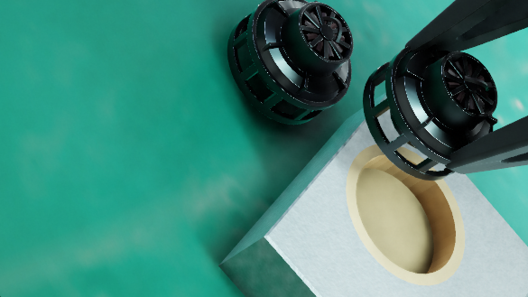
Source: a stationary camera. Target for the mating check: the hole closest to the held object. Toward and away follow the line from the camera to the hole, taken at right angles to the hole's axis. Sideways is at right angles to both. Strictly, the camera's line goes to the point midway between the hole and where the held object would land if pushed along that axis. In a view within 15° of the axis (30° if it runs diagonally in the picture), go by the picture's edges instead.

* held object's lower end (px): (413, 122)
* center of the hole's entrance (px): (406, 213)
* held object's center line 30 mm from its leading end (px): (479, 78)
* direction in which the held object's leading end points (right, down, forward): [-0.57, 0.41, 0.71]
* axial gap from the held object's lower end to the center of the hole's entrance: 0.0171 m
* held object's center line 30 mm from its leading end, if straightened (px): (480, 78)
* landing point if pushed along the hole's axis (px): (377, 145)
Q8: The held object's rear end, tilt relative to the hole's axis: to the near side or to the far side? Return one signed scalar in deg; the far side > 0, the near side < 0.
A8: -1
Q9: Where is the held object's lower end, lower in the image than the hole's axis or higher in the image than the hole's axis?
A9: higher
